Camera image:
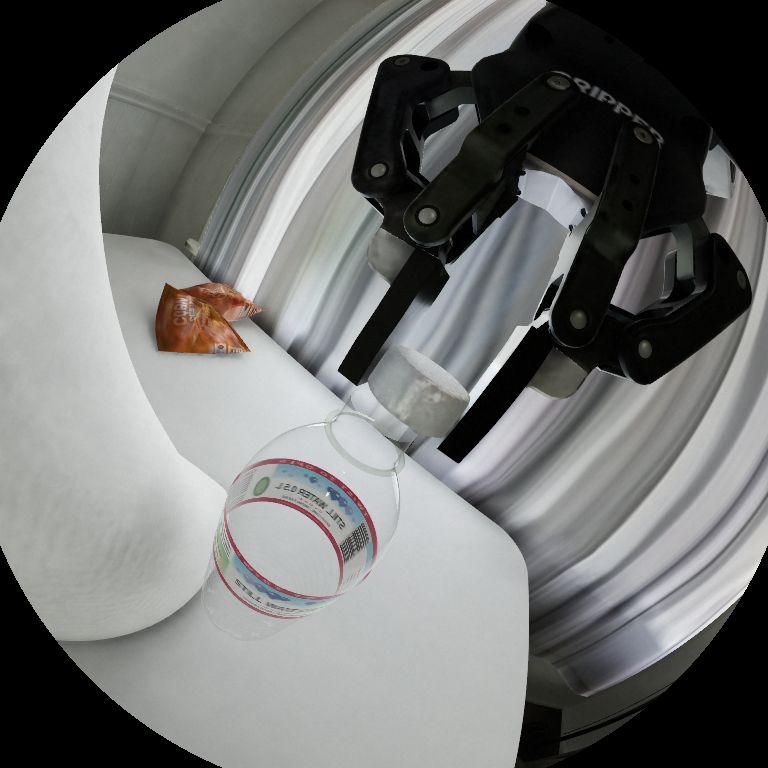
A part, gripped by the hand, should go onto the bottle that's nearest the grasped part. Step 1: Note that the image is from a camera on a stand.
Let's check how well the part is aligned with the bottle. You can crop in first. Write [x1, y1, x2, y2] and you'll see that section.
[300, 340, 460, 500]
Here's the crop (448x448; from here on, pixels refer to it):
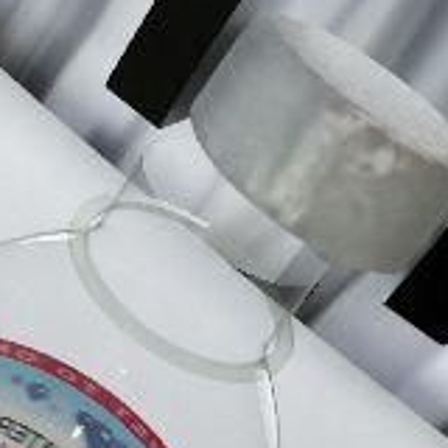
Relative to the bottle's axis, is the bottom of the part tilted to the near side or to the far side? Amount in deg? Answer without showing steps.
near side, 1°
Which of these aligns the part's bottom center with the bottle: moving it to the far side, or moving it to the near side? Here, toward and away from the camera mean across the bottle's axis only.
near side
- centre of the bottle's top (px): (239, 208)
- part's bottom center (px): (307, 180)
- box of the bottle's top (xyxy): [144, 138, 329, 287]
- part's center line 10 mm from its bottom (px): (363, 102)
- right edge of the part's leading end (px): (419, 261)
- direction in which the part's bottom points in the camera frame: [-0.53, 0.79, 0.32]
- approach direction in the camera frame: [-0.53, 0.78, 0.34]
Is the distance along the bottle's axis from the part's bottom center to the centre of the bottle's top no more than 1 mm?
no
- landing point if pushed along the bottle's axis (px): (274, 223)
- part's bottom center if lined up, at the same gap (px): (271, 163)
